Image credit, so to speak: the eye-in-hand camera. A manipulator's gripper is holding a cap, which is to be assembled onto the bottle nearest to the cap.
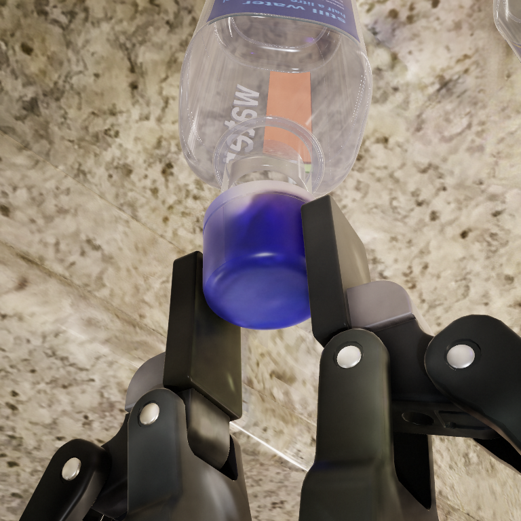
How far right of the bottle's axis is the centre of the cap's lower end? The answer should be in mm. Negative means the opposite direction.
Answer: 0.1

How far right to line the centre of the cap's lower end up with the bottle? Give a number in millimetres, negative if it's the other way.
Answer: -0.1

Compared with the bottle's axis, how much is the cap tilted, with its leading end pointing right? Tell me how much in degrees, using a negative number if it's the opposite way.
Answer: -6

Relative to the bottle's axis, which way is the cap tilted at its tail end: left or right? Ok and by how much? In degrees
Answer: 6 deg right

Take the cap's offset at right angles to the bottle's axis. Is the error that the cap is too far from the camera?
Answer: No

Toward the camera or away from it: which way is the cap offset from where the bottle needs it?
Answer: Toward

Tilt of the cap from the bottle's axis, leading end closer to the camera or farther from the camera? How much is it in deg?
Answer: 9 deg closer

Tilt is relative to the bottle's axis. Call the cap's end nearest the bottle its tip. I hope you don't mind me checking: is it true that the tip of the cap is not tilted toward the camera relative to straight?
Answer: No

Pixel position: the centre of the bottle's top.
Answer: (265, 204)

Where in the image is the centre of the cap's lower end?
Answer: (264, 224)

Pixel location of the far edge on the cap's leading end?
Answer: (260, 264)

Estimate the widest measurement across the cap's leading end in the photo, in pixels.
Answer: 122

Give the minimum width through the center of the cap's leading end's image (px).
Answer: 84

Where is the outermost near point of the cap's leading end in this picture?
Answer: (268, 179)

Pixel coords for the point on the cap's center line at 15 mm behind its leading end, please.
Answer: (266, 270)

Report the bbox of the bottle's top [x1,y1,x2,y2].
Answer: [220, 164, 311, 240]

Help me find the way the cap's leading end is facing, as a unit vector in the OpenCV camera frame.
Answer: [-0.04, -0.76, 0.65]

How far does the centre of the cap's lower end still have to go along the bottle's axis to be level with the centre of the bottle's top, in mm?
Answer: 13.0 mm

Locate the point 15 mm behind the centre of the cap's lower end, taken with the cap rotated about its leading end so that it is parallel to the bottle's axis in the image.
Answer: (261, 263)

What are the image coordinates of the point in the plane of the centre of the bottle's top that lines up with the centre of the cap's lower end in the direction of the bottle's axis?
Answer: (266, 195)
